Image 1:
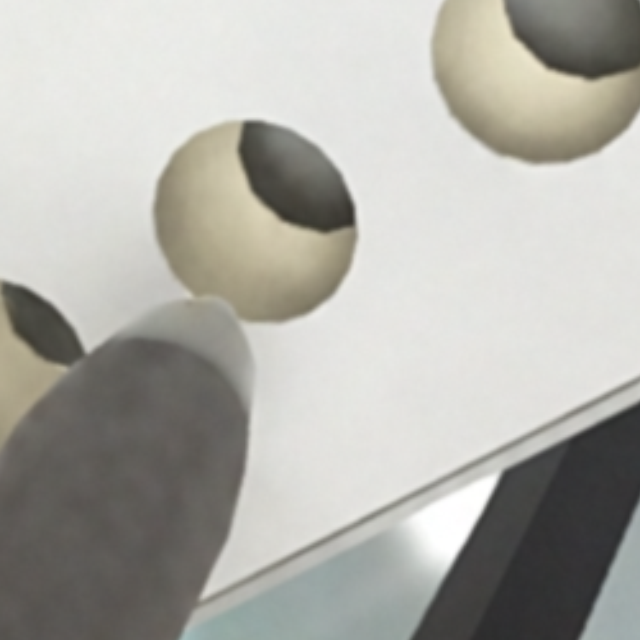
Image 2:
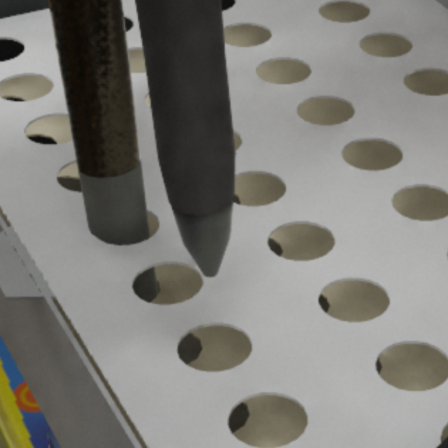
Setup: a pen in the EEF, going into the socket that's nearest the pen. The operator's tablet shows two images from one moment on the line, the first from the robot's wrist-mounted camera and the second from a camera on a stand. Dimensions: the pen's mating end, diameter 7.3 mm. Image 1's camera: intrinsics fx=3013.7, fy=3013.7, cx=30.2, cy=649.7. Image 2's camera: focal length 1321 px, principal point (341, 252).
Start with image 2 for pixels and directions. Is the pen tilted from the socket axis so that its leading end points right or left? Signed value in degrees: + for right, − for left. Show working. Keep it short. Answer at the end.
Leading end at (210, 272)
30 mm back along its center line: (191, 106)
If it were straight, that would be at (201, 96)
The difference has a component of 10.6 px left
At about 7.43 px/mm, that's 10.6 / 7.43 = 1.4 mm
Its rear end leans asin(1.4 / 30) = 3° that way, so its leading end points right
=> 3
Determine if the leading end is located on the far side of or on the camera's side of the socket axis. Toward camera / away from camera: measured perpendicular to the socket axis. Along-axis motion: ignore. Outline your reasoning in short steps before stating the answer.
Image 2: leading end at (210, 272), socket at (214, 347)
Image 1: leading end at (212, 317), socket at (253, 224)
Let g be the gap along the axis, d the offset away from image 2's camera, and s the offset to the right in image 2
s ≈ 0.0 mm
In image 2 it looks 11.2 mm out along the axis: 0.76 g + 0.65 d = 11.2
In image 1 it looks 1.7 mm across the axis (right is positive): -0.63 d - 0.78 s = 1.7
Solving: g = 17.0 mm, d = -2.7 mm
=> camera's side
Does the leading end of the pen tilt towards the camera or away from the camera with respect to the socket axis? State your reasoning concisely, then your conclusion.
If it were straight, the pen would be seen about 53° from end-on
It's seen about 48° from end-on
Its rear end leans 53 - 48 = 5° towards the camera, so its leading end points away from the camera
=> away
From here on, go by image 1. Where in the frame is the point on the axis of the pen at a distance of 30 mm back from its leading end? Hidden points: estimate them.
(71, 572)
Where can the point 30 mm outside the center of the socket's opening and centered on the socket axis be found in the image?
(80, 411)
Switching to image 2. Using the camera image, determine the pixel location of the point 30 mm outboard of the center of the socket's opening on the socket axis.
(206, 189)
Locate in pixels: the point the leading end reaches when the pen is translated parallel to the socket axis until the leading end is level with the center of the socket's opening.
(215, 358)
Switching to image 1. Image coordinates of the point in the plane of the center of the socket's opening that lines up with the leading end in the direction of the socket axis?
(299, 219)
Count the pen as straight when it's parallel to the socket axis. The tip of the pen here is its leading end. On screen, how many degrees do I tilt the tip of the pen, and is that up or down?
2°, down
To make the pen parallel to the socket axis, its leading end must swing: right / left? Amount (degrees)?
right, 5°
